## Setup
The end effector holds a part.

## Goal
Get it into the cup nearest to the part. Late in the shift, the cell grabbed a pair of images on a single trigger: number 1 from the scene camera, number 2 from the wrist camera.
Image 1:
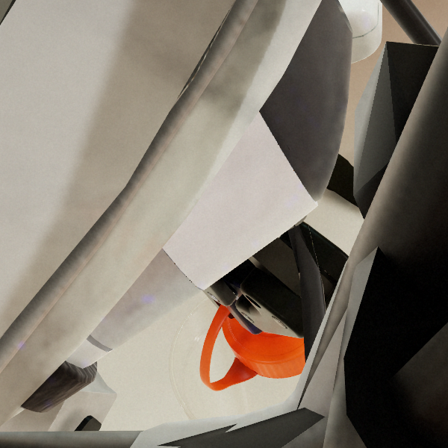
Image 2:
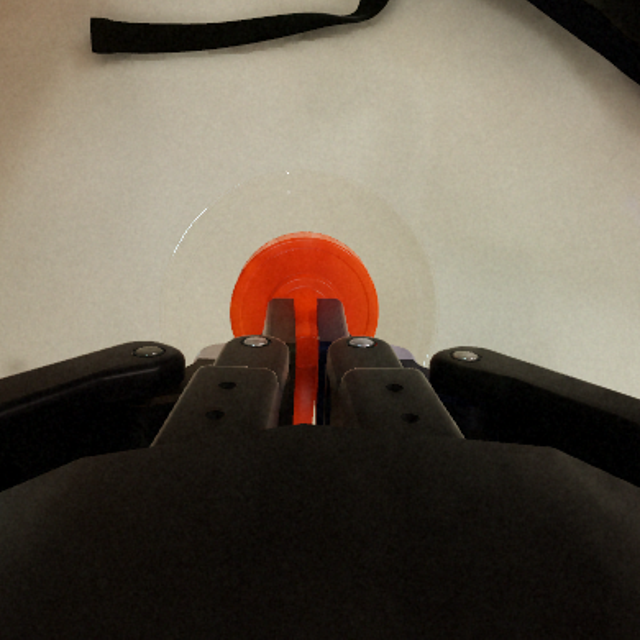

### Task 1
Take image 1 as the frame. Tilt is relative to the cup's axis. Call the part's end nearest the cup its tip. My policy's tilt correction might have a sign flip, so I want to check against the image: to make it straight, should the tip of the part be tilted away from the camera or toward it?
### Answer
The tip should be tilted toward the camera.

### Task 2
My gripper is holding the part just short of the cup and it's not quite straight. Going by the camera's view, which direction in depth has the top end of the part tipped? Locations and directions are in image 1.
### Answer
Toward the camera

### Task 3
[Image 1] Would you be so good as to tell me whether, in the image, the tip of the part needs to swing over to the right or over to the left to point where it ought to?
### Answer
It needs to swing 13° over to the left.

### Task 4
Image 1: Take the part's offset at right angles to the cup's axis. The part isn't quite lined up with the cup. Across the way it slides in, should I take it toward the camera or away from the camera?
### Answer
away

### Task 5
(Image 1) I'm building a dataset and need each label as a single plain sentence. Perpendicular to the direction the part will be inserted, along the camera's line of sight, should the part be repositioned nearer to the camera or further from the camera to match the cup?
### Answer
It should be repositioned further from the camera.

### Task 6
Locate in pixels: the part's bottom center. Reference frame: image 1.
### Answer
x=281, y=328

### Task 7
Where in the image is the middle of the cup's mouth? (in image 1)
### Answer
x=290, y=358

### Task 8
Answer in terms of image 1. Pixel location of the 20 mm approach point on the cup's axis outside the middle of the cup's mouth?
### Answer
x=289, y=324

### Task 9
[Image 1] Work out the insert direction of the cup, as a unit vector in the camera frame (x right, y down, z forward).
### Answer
[0.02, 0.70, 0.72]

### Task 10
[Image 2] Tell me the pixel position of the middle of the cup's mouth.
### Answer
x=300, y=300

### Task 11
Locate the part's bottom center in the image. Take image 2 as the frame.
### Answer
x=304, y=306

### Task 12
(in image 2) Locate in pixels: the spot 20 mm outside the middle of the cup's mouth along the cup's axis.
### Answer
x=301, y=289

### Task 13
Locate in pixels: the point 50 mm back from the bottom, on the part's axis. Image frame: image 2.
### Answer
x=306, y=354

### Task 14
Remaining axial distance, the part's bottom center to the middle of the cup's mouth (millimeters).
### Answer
23.3 mm

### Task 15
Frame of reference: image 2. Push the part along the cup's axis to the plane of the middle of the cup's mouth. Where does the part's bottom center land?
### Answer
x=303, y=316

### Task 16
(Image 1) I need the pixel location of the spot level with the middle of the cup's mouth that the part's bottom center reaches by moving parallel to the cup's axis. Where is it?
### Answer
x=282, y=368

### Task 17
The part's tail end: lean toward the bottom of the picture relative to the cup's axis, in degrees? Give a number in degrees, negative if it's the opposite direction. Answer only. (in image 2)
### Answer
20
